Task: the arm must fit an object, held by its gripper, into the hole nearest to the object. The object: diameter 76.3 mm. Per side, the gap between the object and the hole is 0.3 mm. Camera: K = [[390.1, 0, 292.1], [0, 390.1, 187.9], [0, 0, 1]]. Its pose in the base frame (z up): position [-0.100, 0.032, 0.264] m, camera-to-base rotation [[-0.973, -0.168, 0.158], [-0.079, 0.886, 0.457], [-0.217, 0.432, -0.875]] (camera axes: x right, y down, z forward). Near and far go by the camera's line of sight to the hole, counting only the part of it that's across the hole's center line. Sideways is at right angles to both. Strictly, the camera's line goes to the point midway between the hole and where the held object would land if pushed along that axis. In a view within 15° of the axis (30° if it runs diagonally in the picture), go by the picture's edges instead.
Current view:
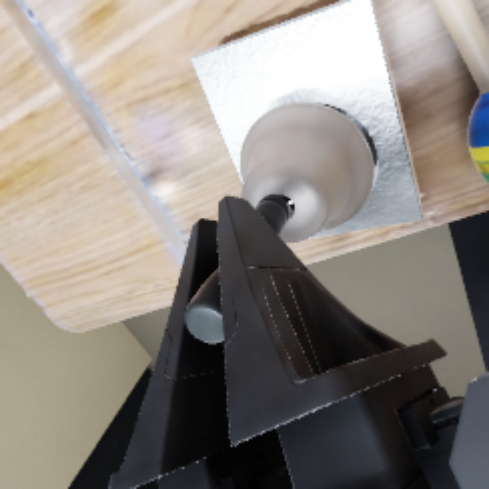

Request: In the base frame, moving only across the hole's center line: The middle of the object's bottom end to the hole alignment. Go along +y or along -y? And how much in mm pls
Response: 6.2 mm +y
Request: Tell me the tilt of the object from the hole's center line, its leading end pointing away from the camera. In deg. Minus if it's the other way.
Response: +3
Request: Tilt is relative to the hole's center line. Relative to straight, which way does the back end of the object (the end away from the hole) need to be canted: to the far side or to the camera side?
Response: Far side
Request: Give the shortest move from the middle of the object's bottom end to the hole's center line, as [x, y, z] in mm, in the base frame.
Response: [-2.0, 6.2, 0.0]
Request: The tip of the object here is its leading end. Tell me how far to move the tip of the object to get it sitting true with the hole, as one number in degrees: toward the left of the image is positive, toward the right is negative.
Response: 3°
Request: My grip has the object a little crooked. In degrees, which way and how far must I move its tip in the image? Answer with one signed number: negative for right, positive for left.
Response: 3°
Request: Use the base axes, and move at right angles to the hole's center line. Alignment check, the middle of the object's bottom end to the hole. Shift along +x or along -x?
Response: -x
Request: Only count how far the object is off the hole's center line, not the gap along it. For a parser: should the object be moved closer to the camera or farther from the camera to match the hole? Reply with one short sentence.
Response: It should be moved farther from the camera.
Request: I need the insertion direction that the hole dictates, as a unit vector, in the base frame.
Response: [0.00, 0.00, -1.00]
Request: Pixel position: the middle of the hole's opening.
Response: (314, 164)
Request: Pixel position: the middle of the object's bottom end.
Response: (305, 169)
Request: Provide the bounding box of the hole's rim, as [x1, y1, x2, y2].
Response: [255, 102, 378, 218]
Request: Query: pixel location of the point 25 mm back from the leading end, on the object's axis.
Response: (294, 186)
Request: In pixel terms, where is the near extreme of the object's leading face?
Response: (333, 108)
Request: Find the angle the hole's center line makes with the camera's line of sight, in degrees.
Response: 24
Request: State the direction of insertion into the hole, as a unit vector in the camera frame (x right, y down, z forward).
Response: [0.22, -0.43, 0.88]
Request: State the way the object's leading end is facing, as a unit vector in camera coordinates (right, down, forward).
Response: [0.25, -0.37, 0.89]
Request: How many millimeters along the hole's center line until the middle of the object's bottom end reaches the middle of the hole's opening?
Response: Unclear from this far: about 12 to 37 mm. A closer look would settle it.
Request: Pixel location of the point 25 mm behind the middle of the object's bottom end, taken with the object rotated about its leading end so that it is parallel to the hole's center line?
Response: (295, 189)
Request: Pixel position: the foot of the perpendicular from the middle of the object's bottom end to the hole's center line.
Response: (307, 180)
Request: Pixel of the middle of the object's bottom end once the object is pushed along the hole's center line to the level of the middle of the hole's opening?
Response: (312, 154)
